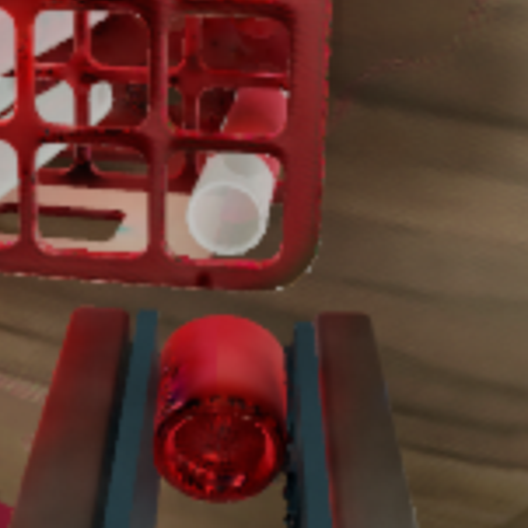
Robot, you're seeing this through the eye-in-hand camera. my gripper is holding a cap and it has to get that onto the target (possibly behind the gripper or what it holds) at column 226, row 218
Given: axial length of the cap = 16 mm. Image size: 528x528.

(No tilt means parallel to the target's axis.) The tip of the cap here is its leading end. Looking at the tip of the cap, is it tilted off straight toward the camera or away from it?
Toward
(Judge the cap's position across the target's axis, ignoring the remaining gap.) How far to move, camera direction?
6 mm toward the camera.
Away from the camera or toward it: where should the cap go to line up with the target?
Toward it
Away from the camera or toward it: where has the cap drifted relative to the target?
Away from it
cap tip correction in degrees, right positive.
6
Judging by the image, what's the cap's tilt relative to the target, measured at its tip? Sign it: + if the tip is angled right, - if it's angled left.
-6°
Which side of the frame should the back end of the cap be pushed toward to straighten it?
Left
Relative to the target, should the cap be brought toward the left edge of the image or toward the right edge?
It should be brought toward the left edge.
